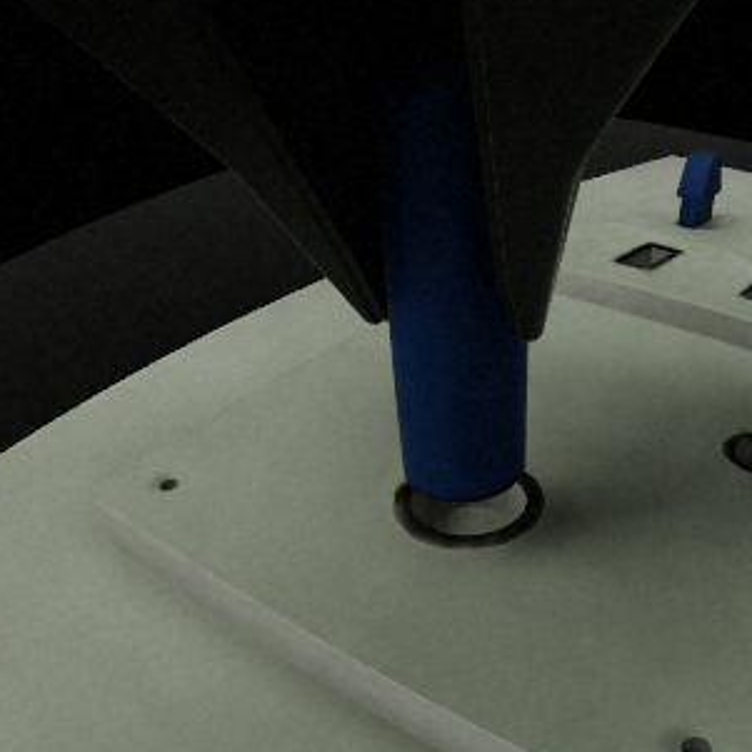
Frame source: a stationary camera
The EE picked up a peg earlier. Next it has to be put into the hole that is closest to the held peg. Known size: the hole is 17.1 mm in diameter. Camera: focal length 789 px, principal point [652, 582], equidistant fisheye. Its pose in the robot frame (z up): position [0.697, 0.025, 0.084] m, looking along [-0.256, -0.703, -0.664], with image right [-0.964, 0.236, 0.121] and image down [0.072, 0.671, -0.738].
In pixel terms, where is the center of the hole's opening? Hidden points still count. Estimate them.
[468, 498]
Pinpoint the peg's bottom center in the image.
[464, 465]
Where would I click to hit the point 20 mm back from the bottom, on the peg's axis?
[459, 327]
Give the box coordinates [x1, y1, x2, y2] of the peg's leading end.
[404, 428, 525, 506]
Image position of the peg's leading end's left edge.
[403, 468]
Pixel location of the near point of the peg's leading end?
[465, 506]
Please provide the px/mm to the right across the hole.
6.8
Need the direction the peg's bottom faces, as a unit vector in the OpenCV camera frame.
[-0.12, 0.67, 0.73]
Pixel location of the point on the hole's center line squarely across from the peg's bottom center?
[467, 426]
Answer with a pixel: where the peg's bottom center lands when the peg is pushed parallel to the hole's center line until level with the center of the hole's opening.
[466, 539]
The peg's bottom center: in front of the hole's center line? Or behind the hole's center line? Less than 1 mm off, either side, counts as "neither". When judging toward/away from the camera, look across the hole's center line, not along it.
in front
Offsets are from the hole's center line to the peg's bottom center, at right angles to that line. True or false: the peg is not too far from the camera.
True
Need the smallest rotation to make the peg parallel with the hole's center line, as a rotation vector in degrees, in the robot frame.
[5, -1, 0]
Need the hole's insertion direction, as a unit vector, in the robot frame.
[0.00, 0.00, -1.00]
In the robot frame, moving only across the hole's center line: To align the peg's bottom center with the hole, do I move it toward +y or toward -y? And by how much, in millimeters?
9 mm -y
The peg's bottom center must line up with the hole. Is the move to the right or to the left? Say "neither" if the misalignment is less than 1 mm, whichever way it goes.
neither
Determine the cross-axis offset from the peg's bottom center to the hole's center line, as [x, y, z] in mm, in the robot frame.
[-0.8, -9.4, 0.0]
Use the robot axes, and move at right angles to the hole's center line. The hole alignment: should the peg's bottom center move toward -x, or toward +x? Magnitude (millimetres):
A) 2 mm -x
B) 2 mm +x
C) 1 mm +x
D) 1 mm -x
D
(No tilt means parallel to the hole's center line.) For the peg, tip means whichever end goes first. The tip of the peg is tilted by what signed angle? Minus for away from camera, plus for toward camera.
-5°
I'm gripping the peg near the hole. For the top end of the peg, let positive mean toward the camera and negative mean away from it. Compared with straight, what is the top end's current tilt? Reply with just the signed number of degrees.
5
